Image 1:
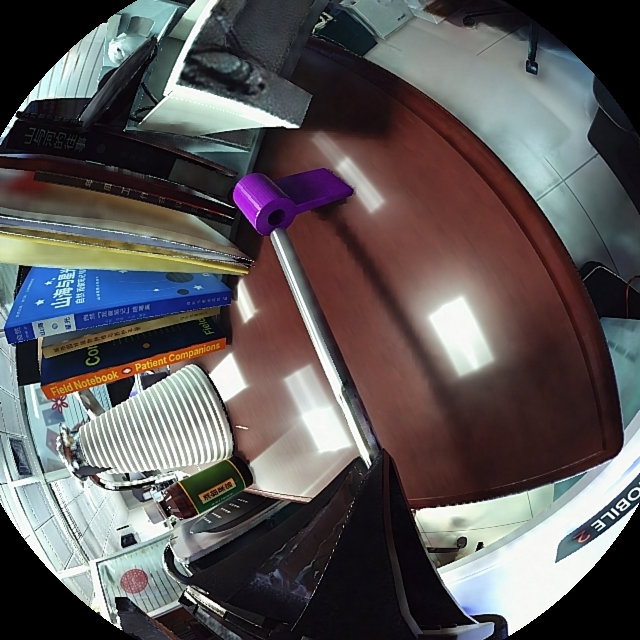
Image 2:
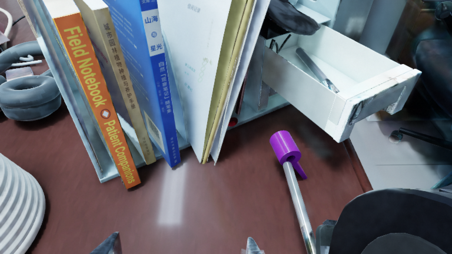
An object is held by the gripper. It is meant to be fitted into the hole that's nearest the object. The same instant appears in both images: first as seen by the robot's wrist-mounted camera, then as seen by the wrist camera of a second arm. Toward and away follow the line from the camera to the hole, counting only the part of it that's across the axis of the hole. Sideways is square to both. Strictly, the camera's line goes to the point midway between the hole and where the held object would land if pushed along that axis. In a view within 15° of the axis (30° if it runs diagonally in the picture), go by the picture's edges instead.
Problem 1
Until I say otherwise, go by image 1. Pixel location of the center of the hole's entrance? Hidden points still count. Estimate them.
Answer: (276, 217)
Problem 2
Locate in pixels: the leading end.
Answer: (277, 231)
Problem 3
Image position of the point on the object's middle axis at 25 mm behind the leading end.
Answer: (292, 265)
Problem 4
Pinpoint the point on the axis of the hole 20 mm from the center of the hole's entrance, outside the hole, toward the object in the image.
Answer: (295, 238)
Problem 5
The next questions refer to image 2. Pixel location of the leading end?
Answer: (286, 163)
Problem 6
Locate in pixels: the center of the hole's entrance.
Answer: (290, 158)
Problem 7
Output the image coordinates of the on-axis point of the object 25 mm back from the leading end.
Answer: (291, 180)
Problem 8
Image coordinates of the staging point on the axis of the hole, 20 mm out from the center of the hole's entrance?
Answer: (298, 172)
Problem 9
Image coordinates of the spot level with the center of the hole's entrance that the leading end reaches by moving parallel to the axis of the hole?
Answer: (285, 160)
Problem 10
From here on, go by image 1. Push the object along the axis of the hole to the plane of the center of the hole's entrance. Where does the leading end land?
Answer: (274, 227)
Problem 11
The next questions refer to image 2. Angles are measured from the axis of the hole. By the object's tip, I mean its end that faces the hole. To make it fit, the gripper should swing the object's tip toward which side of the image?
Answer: Left
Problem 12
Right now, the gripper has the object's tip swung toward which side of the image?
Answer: Right
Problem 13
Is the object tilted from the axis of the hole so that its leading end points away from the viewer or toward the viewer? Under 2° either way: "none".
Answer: Away
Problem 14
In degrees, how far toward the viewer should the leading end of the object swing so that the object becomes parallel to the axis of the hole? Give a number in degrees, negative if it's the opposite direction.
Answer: 10.9
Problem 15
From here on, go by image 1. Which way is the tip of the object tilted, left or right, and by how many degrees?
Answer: Right, 13.2 degrees
